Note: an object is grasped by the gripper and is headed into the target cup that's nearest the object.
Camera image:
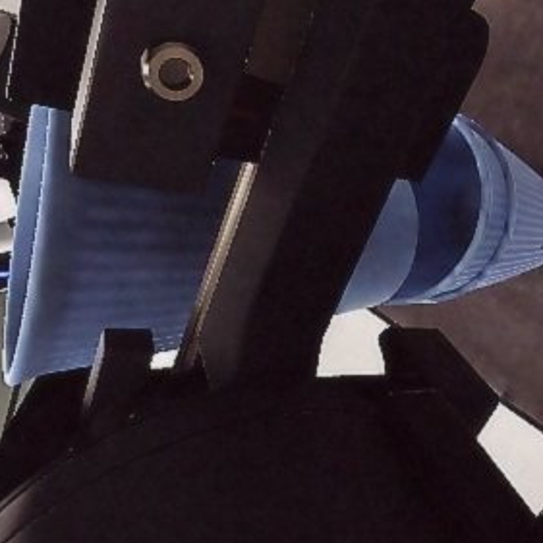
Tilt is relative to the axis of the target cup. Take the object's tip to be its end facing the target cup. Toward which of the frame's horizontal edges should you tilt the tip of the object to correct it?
Toward the bottom edge

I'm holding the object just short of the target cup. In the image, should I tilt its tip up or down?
Down

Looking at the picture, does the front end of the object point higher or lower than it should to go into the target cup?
higher

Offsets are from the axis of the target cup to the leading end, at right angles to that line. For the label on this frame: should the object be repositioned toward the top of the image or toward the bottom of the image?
Top

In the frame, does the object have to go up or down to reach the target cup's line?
It has to go up in the frame.

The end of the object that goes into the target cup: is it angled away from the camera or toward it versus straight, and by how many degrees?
Toward the camera, 11°

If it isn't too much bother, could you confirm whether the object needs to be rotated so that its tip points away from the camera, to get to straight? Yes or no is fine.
Yes

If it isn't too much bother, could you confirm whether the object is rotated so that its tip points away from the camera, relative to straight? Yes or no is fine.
No

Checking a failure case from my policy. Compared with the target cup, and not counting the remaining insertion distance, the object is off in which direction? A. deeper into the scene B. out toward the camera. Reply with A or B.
B

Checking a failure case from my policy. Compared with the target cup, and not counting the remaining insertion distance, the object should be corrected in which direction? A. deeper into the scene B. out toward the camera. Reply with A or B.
A
